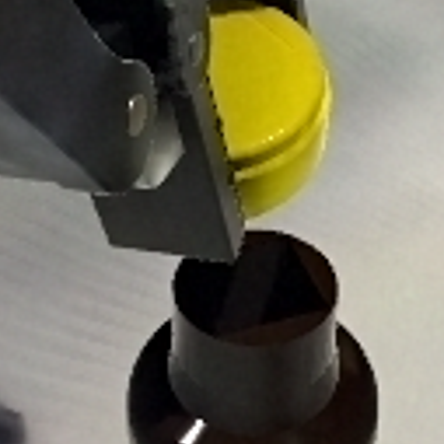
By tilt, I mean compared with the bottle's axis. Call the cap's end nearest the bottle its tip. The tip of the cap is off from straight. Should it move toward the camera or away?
toward

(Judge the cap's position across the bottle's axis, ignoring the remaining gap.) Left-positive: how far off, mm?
8.3 mm

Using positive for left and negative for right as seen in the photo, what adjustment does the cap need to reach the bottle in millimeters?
-8.3 mm

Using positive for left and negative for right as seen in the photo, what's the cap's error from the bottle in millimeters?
+8.3 mm

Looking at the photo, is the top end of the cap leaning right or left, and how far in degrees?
Left, 2°

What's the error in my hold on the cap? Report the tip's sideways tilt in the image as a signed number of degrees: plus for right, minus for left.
2°
